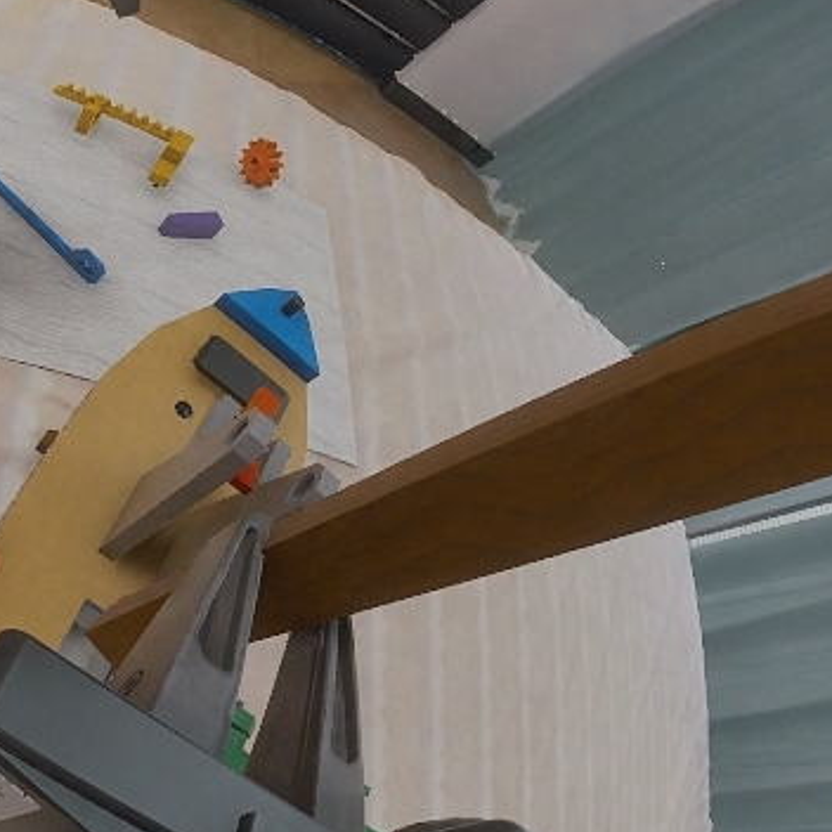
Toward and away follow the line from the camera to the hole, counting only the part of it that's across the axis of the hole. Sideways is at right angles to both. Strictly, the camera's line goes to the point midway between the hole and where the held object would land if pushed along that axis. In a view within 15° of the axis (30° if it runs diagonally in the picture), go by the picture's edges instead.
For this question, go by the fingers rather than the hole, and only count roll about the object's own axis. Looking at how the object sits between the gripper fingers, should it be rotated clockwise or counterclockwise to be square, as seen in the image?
Counterclockwise
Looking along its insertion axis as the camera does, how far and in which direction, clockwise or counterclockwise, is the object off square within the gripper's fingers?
It's 15° clockwise off square in the fingers.
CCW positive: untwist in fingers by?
+15°
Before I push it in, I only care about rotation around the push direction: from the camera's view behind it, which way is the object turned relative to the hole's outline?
Clockwise
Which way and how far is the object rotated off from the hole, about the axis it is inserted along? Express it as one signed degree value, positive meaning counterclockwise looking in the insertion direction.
-16°
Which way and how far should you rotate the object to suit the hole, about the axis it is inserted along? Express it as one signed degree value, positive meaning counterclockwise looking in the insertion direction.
+16°
